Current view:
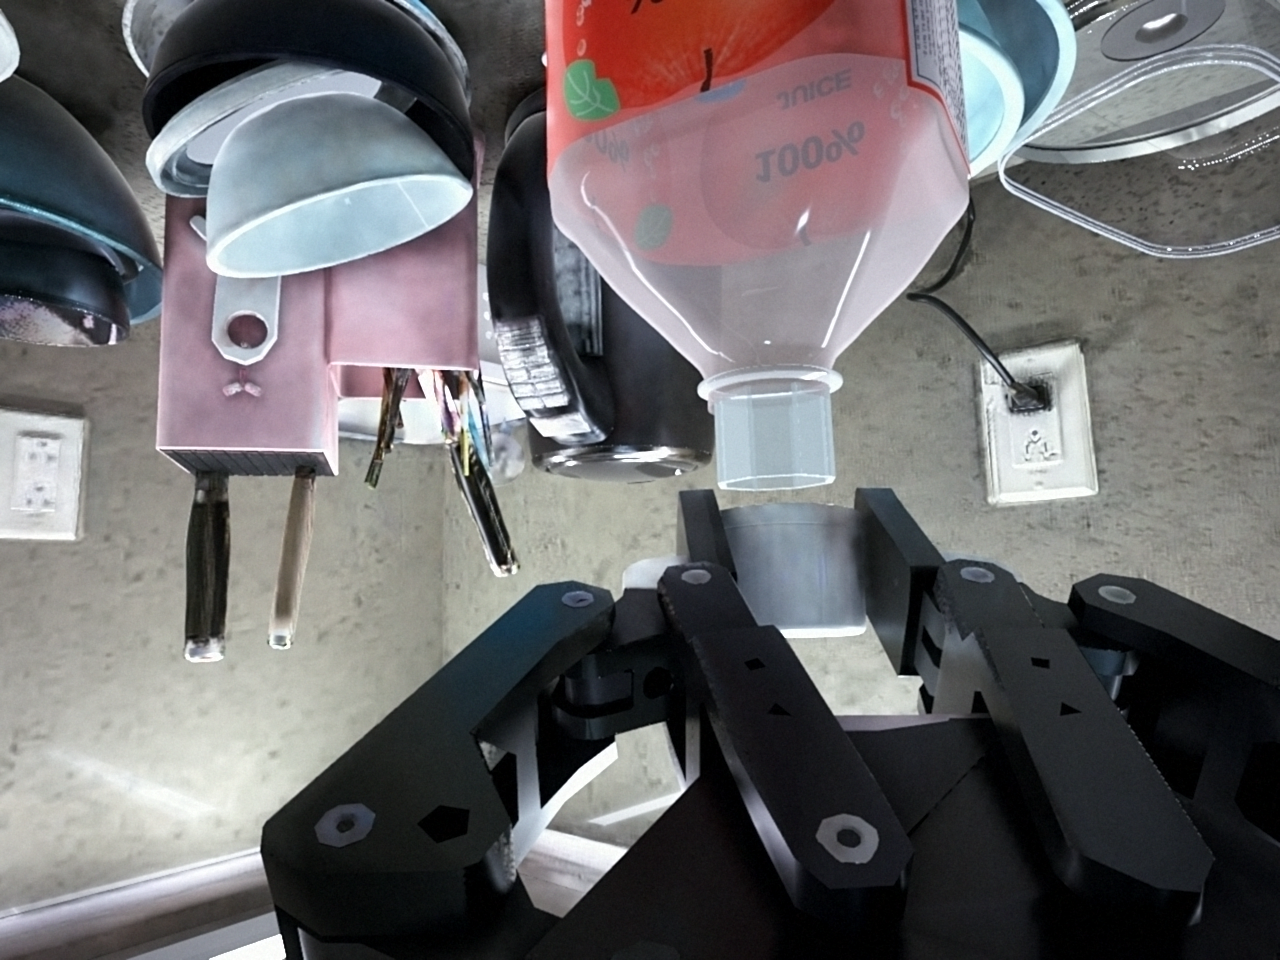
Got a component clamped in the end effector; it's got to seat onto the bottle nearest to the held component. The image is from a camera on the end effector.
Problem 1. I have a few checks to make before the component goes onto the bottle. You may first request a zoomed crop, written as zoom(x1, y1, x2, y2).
zoom(650, 330, 950, 630)
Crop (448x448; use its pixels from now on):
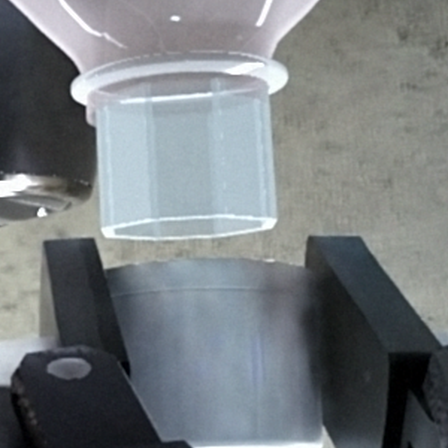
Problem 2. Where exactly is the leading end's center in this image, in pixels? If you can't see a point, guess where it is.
(195, 280)
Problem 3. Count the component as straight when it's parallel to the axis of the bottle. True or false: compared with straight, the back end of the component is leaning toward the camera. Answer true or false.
true
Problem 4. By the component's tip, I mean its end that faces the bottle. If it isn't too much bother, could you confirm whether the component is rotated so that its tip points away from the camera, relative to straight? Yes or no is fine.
Yes
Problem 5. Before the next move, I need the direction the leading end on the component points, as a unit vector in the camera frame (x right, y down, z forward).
[0.00, -0.97, 0.23]
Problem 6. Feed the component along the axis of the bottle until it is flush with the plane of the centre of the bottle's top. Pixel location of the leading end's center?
(191, 217)
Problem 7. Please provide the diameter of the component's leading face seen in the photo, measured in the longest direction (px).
237 px
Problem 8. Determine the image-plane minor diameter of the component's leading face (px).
44 px
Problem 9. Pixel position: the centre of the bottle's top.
(187, 229)
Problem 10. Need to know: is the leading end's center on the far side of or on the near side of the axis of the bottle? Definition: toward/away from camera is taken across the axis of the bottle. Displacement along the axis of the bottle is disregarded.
Near side
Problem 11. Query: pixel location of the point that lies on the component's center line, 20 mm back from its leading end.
(201, 426)
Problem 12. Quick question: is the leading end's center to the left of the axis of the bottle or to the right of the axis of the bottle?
Right
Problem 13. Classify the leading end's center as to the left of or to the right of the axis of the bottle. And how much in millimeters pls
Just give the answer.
Right, 0.7 mm
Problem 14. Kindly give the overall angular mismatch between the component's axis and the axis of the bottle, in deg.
6 degrees
